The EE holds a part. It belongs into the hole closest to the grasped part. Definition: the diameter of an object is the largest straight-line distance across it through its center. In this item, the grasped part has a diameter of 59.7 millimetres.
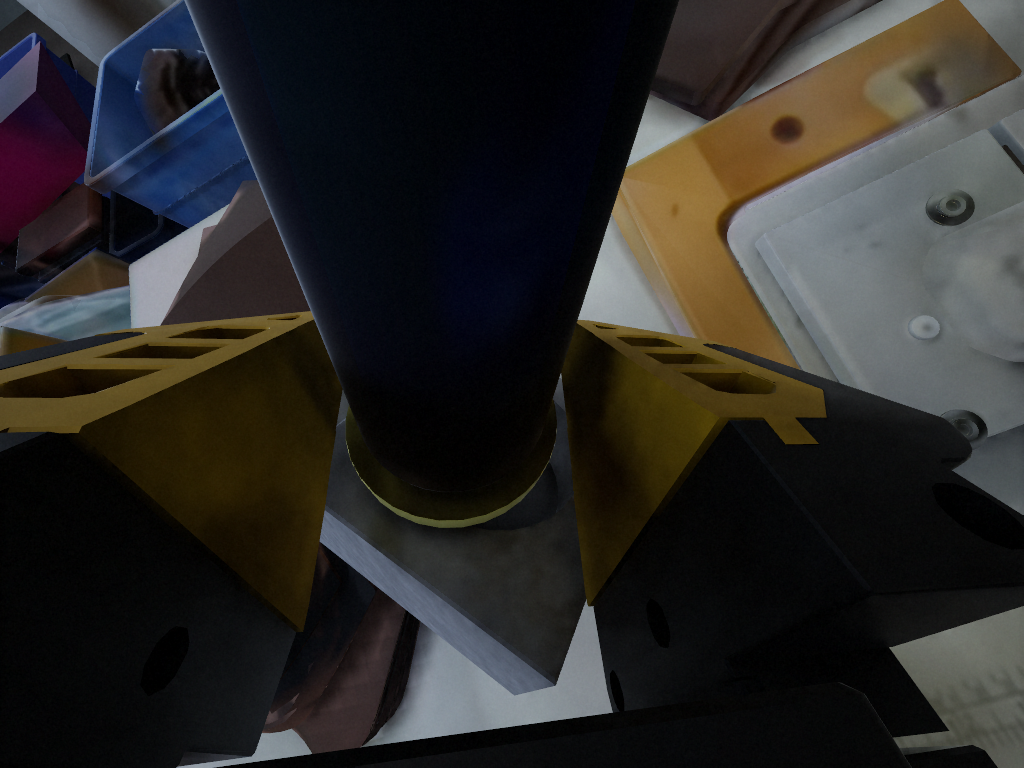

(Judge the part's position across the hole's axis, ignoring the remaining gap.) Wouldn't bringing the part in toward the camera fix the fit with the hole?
No
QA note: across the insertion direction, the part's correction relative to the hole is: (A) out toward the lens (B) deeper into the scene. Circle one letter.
B
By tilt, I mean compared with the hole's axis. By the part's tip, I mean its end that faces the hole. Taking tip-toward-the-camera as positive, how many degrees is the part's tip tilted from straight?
-12 degrees
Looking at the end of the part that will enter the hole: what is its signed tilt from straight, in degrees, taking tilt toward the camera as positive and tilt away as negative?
-12°
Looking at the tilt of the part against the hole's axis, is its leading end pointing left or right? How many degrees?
Right, 2 degrees
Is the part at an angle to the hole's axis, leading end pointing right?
Yes
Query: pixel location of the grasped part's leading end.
[456, 424]
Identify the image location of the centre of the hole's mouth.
[496, 439]
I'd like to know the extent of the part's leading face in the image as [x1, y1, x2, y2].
[353, 347, 550, 527]
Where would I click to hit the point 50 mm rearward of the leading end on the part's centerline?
[453, 312]
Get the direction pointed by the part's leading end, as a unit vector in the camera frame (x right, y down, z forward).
[-0.13, 0.52, 0.84]
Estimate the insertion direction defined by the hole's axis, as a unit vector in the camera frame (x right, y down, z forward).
[-0.19, 0.68, 0.71]
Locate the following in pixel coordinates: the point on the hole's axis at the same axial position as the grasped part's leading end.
[500, 423]
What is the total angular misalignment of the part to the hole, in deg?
13 degrees
